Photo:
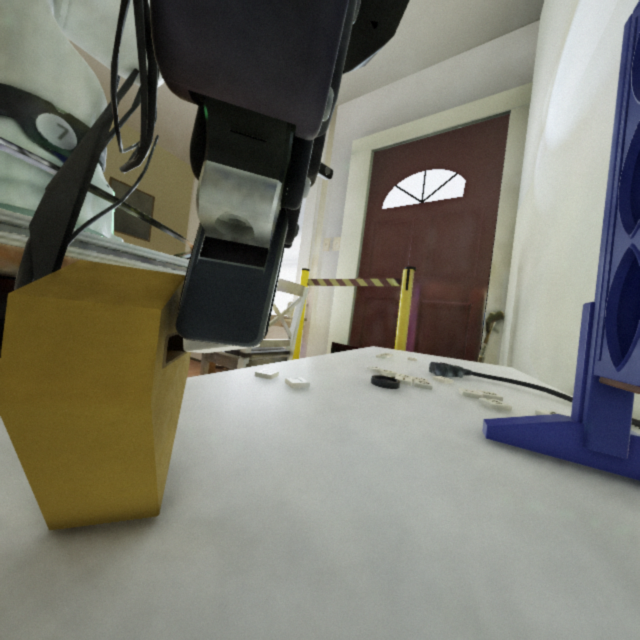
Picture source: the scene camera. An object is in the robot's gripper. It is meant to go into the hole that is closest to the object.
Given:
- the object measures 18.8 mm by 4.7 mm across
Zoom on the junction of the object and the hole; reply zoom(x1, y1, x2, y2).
zoom(130, 300, 230, 400)
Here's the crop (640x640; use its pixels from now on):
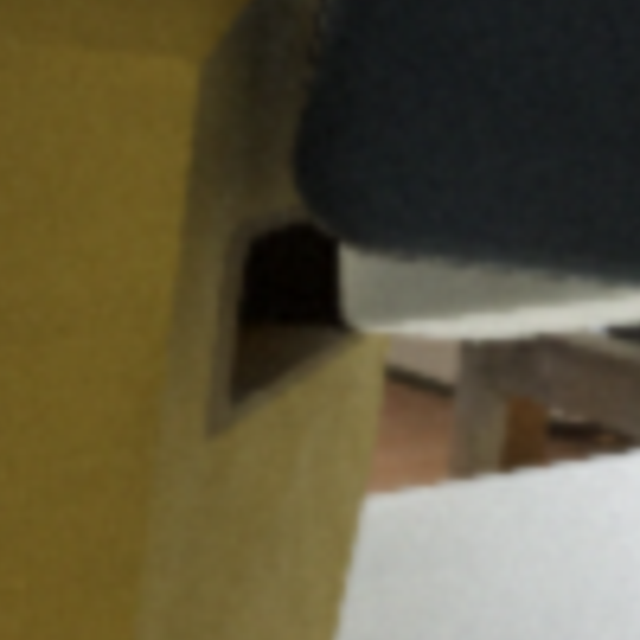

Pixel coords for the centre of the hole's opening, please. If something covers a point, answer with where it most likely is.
[311, 289]

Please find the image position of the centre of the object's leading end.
[408, 287]

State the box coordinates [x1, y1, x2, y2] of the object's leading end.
[325, 216, 472, 342]

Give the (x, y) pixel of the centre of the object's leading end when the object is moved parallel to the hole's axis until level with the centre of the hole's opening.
[311, 281]

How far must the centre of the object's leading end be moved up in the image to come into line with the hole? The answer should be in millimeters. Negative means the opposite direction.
0

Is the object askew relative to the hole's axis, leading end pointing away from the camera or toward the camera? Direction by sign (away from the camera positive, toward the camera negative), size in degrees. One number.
8

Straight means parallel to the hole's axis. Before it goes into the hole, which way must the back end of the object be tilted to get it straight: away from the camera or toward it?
The back end must be tilted 8° away from the camera.

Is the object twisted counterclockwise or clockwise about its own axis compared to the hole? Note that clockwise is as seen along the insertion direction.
clockwise

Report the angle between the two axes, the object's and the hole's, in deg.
13°
